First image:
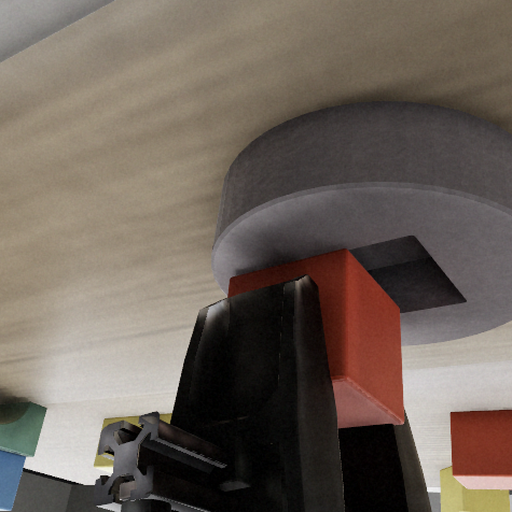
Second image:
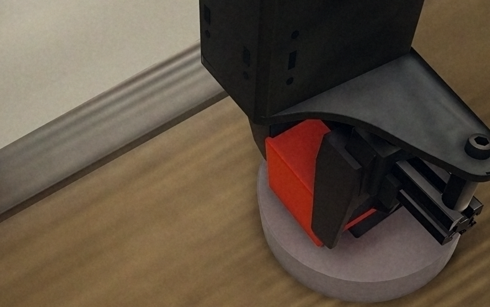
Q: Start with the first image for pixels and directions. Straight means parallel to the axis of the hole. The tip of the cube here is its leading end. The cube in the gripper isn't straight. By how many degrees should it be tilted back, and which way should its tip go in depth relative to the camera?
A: 2°, tip toward the camera

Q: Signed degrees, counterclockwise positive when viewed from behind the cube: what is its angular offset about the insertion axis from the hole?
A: -2

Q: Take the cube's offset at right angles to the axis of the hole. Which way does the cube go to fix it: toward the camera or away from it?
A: Toward the camera, 4 mm.

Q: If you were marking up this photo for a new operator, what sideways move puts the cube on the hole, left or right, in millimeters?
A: Right, 13 mm

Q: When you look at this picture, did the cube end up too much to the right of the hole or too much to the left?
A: left

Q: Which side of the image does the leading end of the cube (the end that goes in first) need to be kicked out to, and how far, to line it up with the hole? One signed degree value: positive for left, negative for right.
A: -2°
